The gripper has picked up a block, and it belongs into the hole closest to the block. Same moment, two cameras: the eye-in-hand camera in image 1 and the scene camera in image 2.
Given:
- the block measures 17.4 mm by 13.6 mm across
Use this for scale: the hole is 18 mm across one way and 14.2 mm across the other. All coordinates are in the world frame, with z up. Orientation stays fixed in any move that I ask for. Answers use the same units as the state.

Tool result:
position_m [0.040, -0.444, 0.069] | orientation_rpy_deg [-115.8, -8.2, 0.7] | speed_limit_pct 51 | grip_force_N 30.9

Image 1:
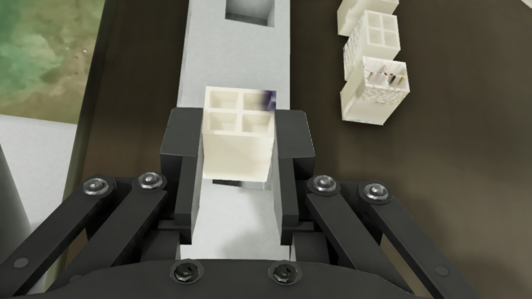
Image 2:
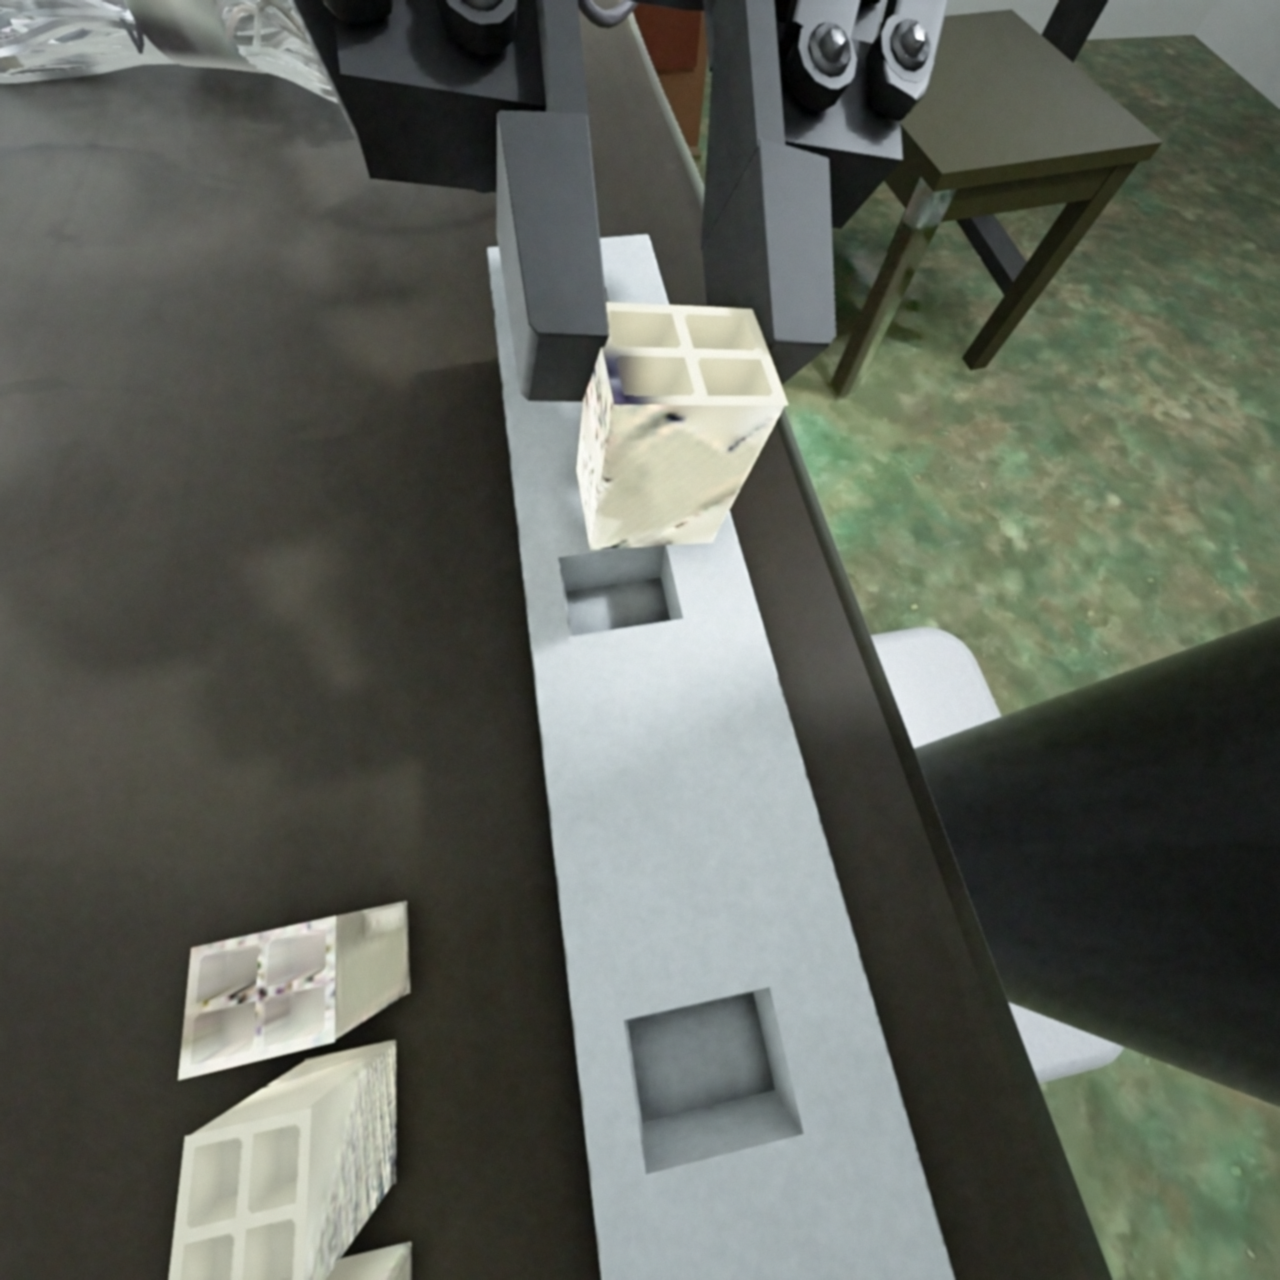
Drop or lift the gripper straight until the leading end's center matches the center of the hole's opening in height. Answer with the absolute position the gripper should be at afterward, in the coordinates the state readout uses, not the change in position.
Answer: [0.040, -0.444, 0.055]
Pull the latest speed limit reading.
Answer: 51%
